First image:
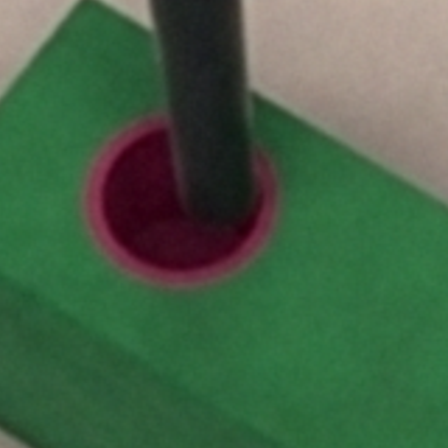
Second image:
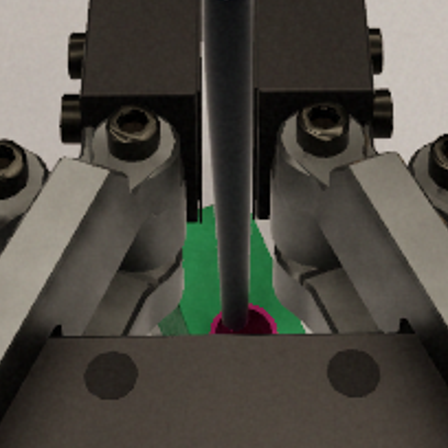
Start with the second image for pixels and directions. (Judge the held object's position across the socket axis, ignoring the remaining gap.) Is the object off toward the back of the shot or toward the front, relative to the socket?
Toward the back

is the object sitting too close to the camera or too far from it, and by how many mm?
too far from the camera, 2.4 mm

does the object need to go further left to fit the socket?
no

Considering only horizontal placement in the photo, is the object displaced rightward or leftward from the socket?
It's displaced leftward.

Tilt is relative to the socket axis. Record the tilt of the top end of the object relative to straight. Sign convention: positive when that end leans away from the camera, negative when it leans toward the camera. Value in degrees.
-5°

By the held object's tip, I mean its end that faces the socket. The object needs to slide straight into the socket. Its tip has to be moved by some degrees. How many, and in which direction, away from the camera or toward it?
5 degrees, toward the camera.

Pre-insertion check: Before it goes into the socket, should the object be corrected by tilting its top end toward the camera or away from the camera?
Its top end should be tilted 5° away from the camera.
